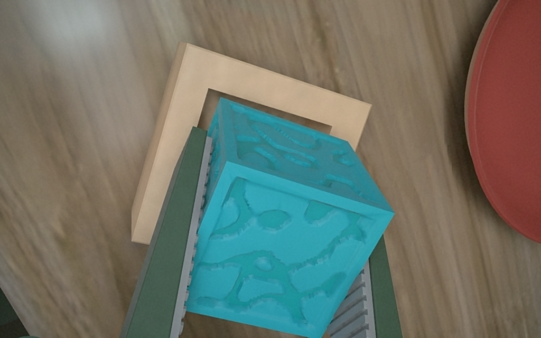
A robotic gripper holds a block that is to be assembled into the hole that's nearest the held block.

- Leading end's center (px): (260, 178)

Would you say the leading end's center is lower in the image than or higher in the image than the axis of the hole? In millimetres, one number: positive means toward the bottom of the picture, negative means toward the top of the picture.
-0.2

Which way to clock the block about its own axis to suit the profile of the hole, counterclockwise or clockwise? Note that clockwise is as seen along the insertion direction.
Counterclockwise

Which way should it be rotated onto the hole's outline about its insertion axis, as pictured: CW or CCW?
CCW
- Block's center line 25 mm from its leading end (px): (268, 214)
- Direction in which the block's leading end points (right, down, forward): [-0.12, -0.45, 0.88]
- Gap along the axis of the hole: 11.3 mm
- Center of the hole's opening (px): (252, 171)
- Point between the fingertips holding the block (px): (274, 177)
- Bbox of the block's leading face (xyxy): [175, 96, 347, 246]

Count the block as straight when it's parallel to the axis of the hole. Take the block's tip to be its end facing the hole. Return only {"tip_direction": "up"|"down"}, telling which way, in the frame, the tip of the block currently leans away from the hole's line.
{"tip_direction": "up"}

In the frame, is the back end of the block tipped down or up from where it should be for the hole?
down
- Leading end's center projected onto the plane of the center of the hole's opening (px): (253, 170)
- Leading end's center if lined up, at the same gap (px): (259, 179)

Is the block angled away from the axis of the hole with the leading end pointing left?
No
